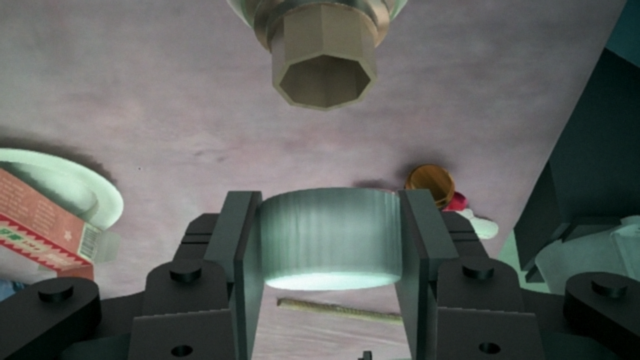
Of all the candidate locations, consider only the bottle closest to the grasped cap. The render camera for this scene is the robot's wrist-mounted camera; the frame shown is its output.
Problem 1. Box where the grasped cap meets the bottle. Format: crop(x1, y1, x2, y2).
crop(210, 0, 560, 350)
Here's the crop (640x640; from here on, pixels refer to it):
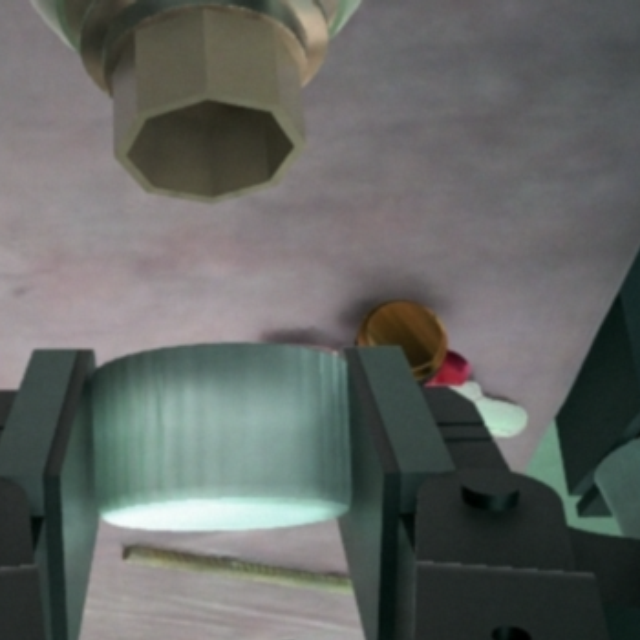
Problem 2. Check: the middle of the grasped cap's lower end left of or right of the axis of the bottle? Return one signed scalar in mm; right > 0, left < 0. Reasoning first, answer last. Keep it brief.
Leading end at (220, 372), bottle at (210, 151)
Gap along the axis ≈ 29.9 mm
Pushed straight on, it lands at (208, 152)
Its miss has a component of 2.2 px left
Scale that way ≈ 8.17 px/mm
Offset = 2.2 / 8.17 = 0.3 mm
Answer: -0.3
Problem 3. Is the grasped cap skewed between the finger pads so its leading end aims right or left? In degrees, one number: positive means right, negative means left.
-1
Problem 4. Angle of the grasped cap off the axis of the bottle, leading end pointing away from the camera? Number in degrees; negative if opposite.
-13
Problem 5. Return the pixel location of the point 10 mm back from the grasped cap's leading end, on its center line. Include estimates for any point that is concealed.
(223, 460)
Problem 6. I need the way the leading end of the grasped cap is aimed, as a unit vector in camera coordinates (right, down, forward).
[-0.03, -0.97, 0.25]
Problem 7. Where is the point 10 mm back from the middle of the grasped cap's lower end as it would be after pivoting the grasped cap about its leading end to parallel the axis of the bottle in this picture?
(224, 454)
